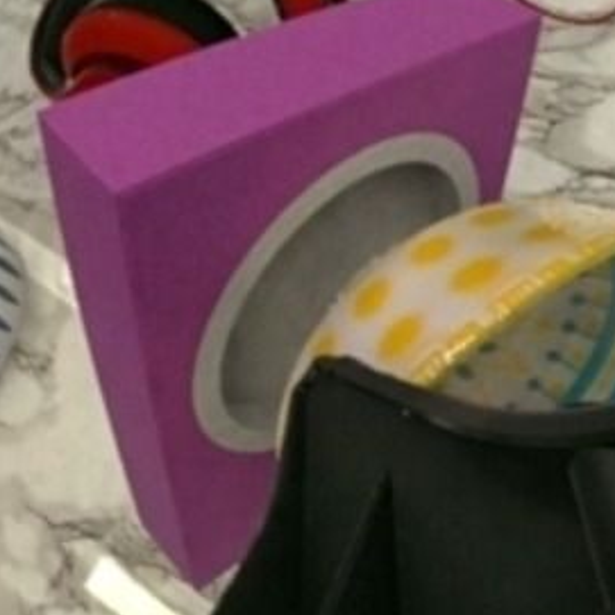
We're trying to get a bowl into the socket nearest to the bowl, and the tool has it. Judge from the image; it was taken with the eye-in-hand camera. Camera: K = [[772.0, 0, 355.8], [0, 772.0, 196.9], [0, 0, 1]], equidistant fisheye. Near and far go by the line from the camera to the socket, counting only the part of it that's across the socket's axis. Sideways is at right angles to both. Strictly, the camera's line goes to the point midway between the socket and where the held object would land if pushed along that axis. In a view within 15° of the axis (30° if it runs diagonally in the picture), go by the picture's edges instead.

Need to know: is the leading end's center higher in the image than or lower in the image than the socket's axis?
Higher
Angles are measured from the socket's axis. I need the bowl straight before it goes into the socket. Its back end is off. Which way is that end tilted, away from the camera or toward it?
Toward the camera.
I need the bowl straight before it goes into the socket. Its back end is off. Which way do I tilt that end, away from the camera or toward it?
Away from the camera.
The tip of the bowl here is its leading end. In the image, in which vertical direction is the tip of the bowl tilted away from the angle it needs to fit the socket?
Up
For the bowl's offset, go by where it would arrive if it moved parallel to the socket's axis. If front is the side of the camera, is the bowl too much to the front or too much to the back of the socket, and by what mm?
Too much to the back, 15.3 mm.
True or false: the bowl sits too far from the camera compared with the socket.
True
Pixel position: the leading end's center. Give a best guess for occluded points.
[407, 316]
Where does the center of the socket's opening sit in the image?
[351, 305]
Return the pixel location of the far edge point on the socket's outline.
[402, 344]
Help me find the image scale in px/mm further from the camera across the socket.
2.0
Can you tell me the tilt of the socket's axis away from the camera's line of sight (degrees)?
62°
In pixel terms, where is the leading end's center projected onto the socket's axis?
[369, 320]
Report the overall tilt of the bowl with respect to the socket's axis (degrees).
14°
